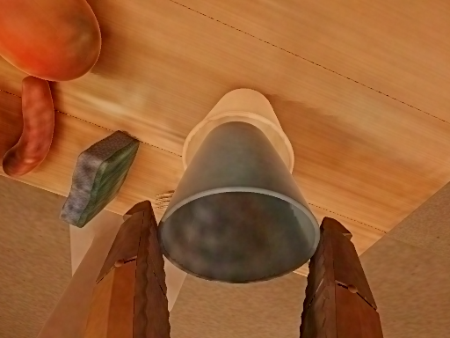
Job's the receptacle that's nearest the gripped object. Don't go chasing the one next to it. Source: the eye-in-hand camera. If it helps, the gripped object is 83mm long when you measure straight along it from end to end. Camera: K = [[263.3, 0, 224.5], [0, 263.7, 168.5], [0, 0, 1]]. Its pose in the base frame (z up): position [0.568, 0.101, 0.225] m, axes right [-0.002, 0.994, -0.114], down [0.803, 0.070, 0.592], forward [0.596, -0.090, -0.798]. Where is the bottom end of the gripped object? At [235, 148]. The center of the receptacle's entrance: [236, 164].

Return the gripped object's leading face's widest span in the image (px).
65 px

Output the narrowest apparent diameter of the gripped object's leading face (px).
53 px

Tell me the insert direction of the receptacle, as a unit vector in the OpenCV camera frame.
[0.11, -0.59, 0.80]

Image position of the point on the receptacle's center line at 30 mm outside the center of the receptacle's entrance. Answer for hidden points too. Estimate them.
[233, 189]

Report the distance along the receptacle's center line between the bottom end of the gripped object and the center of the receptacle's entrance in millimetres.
4 mm

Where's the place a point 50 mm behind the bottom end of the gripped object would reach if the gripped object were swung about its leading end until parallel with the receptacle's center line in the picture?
[229, 193]

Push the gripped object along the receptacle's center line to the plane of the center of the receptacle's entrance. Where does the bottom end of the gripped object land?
[236, 145]

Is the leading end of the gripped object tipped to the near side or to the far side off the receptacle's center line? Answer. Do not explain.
Near side

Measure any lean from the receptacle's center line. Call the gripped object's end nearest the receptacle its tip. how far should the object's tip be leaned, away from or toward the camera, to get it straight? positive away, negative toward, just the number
+4°

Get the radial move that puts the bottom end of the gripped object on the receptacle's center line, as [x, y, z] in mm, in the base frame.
[18.0, 0.7, 0.0]

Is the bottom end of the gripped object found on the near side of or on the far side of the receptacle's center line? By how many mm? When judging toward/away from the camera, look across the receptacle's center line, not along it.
Near side, 18 mm

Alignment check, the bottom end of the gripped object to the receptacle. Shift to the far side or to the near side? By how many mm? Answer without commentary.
Far side, 18 mm

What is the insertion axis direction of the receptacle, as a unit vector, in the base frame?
[0.00, 0.00, -1.00]

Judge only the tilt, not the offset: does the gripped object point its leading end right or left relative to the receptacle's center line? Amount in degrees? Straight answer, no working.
Left, 6 deg

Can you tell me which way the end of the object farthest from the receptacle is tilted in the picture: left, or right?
Right

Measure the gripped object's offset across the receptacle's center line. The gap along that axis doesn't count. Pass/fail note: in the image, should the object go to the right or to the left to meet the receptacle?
To the right

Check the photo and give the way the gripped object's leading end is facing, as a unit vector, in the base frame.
[-0.07, -0.09, -0.99]
